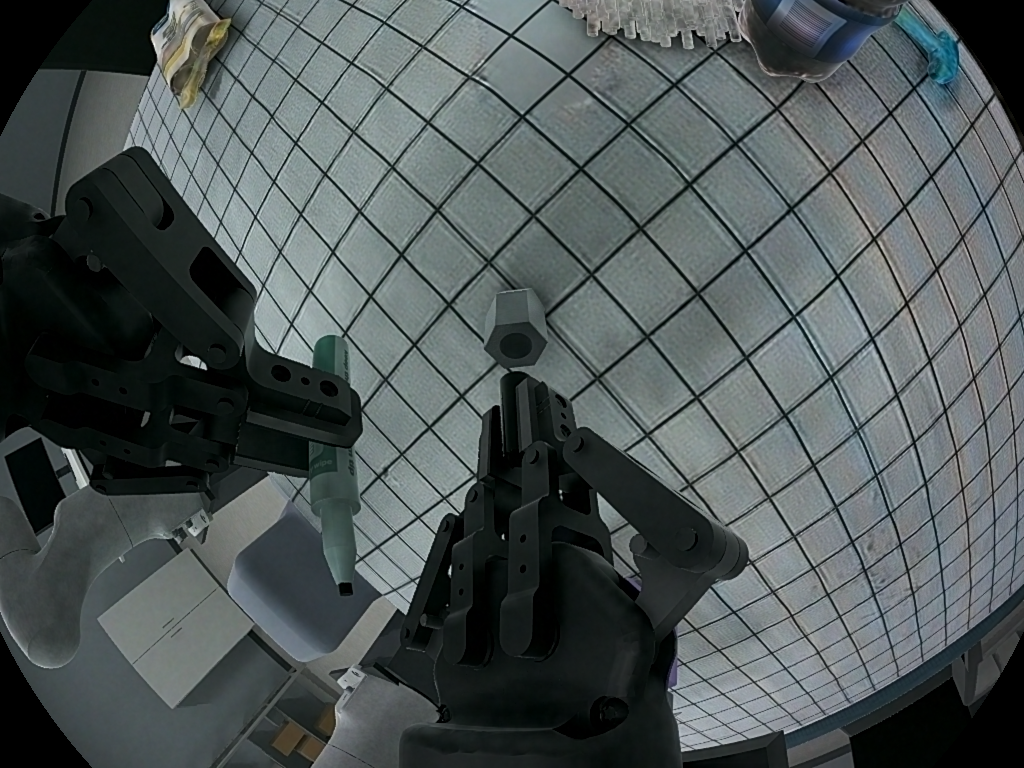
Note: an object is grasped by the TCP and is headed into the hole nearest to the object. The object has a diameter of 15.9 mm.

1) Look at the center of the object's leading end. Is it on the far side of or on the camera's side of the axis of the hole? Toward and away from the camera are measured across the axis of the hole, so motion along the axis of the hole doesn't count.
Far side
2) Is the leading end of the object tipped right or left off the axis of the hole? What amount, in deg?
1 degree left
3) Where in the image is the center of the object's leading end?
(516, 383)
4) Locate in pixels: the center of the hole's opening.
(515, 346)
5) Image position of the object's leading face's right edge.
(533, 382)
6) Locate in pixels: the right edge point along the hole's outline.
(532, 345)
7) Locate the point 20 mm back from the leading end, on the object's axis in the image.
(518, 416)
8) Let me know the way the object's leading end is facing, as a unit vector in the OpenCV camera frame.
[-0.04, -0.69, 0.72]
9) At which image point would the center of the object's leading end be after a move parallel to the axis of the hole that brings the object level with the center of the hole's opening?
(515, 349)
